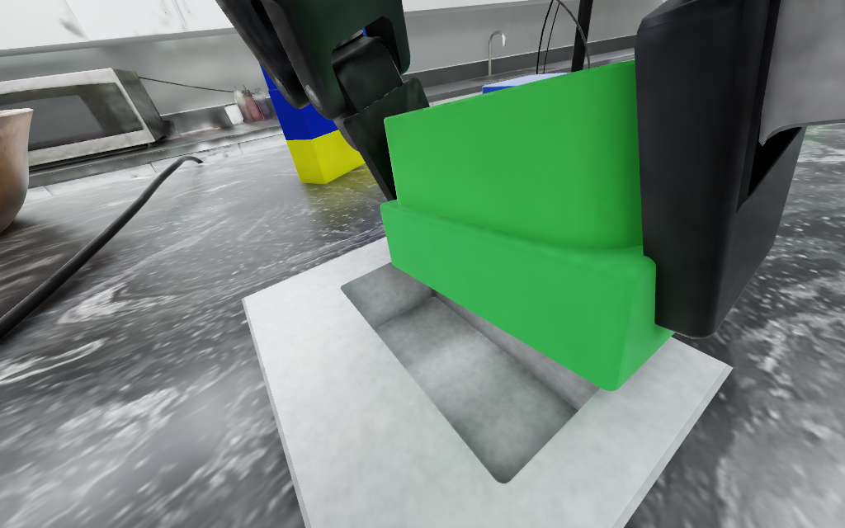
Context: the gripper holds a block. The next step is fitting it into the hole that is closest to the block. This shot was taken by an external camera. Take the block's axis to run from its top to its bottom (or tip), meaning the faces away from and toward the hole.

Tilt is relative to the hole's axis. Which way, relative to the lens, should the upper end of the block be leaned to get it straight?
Toward the lens

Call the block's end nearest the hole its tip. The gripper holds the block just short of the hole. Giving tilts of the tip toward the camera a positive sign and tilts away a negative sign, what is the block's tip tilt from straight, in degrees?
+10°

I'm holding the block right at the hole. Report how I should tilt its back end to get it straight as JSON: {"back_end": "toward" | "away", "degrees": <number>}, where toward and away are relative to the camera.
{"back_end": "toward", "degrees": 10}

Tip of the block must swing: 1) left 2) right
1

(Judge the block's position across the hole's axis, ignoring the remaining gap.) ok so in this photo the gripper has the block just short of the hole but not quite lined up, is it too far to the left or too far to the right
too far to the right

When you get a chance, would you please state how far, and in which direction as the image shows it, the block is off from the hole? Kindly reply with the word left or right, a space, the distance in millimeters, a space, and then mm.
right 14.5 mm

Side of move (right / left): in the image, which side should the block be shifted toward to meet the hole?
Left

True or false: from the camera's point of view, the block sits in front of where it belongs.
False

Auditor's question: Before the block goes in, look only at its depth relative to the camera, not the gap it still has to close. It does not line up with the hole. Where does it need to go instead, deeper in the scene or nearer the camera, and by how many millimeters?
Nearer the camera, 5.5 mm

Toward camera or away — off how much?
5.5 mm away from the camera.
